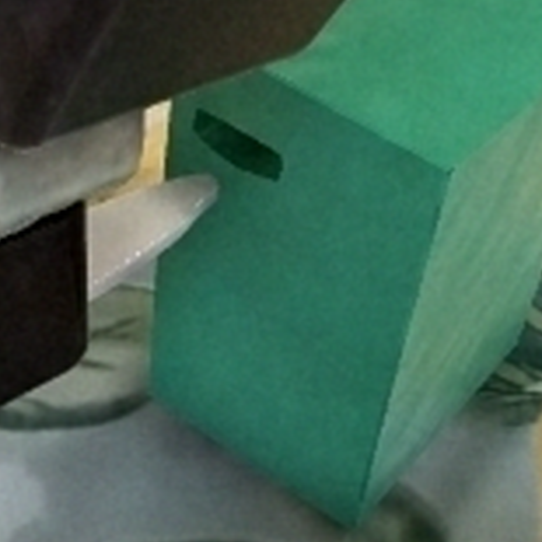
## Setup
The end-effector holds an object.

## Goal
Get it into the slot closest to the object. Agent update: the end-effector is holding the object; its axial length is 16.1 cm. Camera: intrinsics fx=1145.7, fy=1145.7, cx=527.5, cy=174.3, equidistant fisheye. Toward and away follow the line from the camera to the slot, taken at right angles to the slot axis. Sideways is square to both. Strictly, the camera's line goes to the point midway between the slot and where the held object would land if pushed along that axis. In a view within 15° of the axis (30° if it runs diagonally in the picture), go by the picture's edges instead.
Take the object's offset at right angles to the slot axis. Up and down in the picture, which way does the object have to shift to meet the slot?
Up
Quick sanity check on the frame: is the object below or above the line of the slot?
Below
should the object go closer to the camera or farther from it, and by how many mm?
closer to the camera, 5.9 mm
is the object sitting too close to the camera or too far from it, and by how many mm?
too far from the camera, 5.9 mm
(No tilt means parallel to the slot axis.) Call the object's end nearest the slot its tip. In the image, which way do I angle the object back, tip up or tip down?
Tip up
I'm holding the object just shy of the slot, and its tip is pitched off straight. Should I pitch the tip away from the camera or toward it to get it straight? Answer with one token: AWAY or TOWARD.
AWAY
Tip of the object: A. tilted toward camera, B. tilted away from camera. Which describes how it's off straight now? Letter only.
A
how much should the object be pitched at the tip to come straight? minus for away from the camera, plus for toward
-5°
